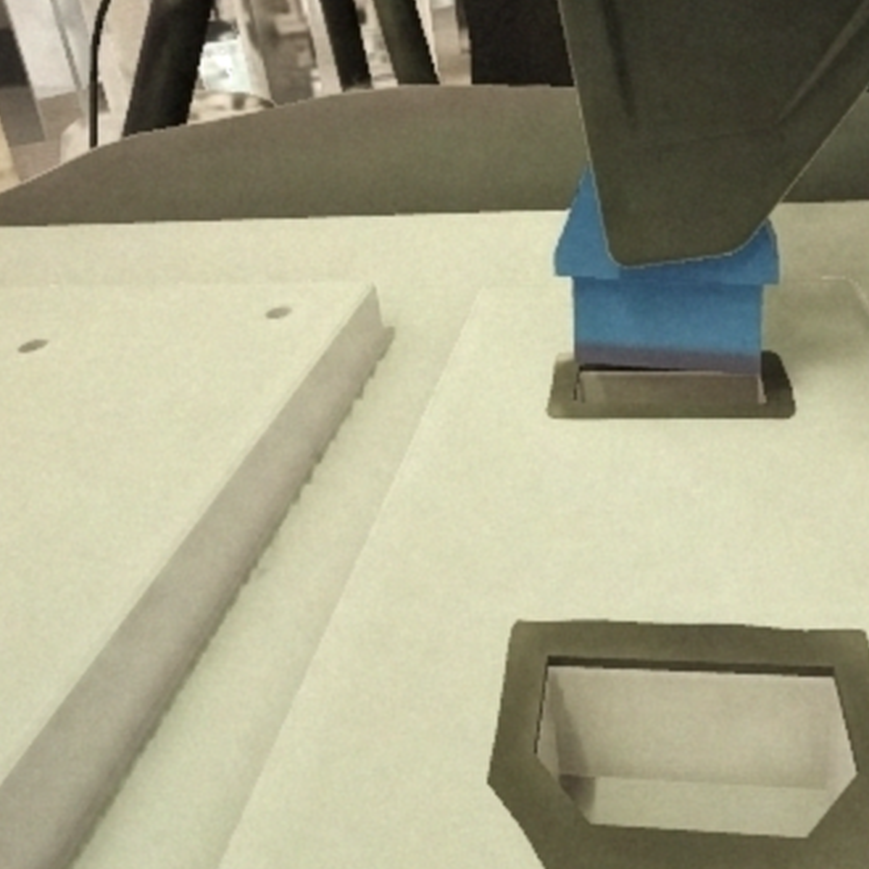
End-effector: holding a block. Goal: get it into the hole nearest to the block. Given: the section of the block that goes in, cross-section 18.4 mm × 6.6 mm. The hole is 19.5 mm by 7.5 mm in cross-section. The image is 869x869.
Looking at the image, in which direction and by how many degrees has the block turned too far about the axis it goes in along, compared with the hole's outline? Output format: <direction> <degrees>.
clockwise 8
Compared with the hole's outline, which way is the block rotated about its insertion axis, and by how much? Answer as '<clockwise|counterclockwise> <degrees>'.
clockwise 8
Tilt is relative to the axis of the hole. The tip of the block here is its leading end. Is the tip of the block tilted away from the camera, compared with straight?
No
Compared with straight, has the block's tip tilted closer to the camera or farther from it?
Closer to the camera.
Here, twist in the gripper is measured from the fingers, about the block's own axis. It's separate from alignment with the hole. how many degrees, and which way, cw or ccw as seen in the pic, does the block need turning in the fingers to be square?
7° ccw
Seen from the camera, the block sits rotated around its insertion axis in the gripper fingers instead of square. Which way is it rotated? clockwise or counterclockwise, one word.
clockwise
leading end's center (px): [668, 355]
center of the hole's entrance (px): [668, 382]
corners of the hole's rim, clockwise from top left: [578, 363], [759, 362], [769, 404], [572, 403]
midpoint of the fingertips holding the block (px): [680, 239]
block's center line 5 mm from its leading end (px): [668, 309]
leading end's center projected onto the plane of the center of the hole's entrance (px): [669, 382]
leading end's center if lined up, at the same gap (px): [667, 356]
